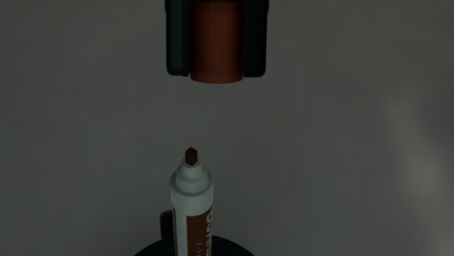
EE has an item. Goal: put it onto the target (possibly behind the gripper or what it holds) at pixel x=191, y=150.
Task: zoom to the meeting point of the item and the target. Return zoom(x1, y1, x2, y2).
zoom(110, 0, 330, 220)
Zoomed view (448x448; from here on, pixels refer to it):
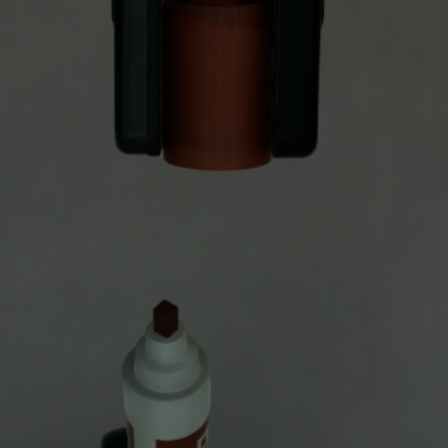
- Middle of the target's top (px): (165, 307)
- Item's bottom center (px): (217, 159)
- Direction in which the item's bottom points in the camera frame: [-0.01, 0.96, 0.29]
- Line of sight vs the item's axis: 78 degrees
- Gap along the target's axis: 34.8 mm
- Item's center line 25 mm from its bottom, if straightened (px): (220, 27)
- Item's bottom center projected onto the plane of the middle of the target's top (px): (213, 306)
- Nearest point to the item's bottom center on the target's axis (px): (162, 160)

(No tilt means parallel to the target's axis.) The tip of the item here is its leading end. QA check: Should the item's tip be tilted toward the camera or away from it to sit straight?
The tip should be tilted 26° away from the camera.

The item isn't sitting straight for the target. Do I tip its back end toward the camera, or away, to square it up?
Toward

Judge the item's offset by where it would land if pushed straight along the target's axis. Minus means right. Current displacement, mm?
-9.2 mm
